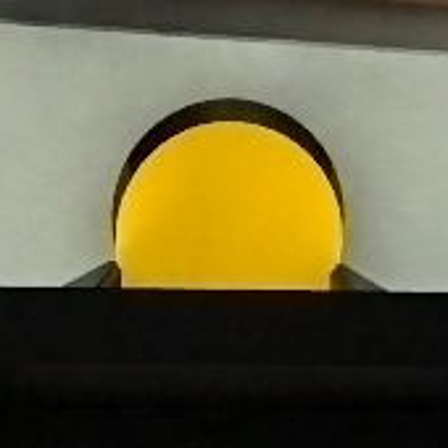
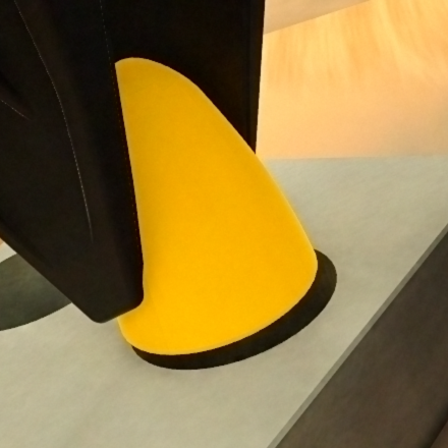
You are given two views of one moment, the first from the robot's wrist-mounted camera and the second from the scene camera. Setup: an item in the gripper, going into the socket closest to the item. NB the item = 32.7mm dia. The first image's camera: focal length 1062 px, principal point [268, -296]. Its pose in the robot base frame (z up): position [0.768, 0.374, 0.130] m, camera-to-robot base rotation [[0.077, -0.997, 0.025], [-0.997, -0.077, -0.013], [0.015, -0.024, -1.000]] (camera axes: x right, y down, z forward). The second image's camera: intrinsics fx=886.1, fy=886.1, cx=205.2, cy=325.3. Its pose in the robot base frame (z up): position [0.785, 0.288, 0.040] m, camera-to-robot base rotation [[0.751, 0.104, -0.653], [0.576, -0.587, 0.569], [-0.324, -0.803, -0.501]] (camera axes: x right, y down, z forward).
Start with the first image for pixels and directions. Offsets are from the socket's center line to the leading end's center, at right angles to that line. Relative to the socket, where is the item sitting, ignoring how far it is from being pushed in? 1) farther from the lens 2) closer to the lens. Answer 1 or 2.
1

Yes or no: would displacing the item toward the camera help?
Yes

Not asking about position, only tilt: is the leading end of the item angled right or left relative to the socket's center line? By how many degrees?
0°

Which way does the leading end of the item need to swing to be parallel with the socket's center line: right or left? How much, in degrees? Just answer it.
0°

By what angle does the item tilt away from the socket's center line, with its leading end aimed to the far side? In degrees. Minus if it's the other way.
-1

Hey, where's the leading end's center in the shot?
[229, 231]

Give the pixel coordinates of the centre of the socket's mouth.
[228, 215]

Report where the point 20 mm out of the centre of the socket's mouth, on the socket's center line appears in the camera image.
[224, 286]

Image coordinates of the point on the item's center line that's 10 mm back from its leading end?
[227, 267]

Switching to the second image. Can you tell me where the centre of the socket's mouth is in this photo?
[230, 301]

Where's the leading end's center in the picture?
[218, 294]

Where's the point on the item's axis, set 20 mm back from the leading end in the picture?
[173, 182]

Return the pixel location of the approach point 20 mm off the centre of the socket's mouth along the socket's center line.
[188, 190]

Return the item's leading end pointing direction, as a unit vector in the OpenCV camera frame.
[0.34, 0.81, 0.48]

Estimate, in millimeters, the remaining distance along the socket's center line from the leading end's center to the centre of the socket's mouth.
1.5 mm

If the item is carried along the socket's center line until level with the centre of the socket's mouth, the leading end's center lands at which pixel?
[221, 301]

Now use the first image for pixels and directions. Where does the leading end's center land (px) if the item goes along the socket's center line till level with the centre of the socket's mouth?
[229, 226]
